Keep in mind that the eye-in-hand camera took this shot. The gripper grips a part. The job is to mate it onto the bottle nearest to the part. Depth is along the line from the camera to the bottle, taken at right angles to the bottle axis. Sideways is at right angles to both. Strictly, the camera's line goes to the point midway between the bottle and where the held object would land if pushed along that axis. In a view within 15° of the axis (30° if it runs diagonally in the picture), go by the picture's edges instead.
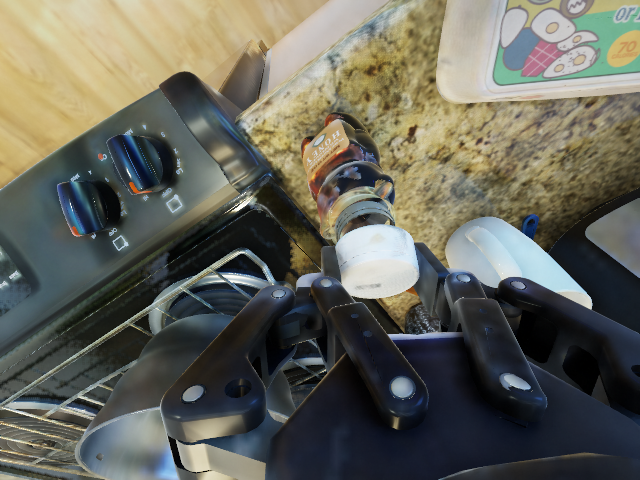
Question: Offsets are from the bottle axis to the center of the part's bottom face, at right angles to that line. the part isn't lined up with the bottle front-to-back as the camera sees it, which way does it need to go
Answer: back, away from the camera
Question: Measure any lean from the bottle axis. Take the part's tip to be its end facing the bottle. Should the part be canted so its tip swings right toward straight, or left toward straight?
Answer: Left
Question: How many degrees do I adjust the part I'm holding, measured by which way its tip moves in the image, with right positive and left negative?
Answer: -10°
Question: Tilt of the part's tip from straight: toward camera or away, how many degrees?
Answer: Toward, 13°
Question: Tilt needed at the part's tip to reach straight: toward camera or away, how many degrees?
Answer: Away, 13°
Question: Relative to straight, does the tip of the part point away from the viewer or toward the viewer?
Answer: toward
